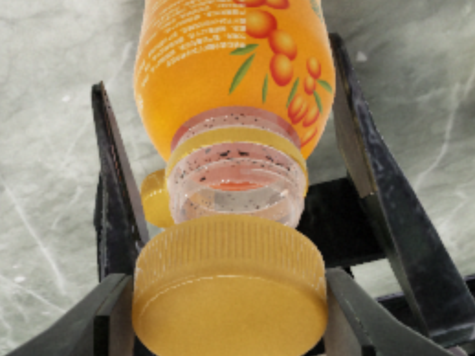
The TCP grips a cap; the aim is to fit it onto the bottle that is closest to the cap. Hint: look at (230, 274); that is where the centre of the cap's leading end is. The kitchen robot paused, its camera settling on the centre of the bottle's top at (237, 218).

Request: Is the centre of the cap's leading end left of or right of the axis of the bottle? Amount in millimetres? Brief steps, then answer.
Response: Leading end at (230, 274), bottle at (237, 218)
Gap along the axis ≈ 30.7 mm
Pushed straight on, it lands at (229, 164)
Its miss has a component of 7.3 px left
Scale that way ≈ 3.88 px/mm
Offset = 7.3 / 3.88 = 1.9 mm
Final answer: 1.9 mm left

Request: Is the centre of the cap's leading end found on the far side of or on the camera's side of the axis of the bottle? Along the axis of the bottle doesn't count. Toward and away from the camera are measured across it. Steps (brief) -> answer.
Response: Leading end at (230, 274), bottle at (237, 218)
Gap along the axis ≈ 30.7 mm
Pushed straight on, it lands at (229, 164)
Its miss has a component of 53.7 px towards the camera
Scale that way ≈ 2.35 px/mm
Offset = 53.7 / 2.35 = 22.9 mm
Final answer: Camera's side

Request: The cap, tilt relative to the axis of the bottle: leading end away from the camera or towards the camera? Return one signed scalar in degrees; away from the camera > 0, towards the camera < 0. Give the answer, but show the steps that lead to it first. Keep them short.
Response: If it were straight, the cap would be seen about 60° from end-on
It's seen about 55° from end-on
Its back end leans 60 - 55 = 5° towards the camera, so its leading end points away from the camera
Final answer: 5
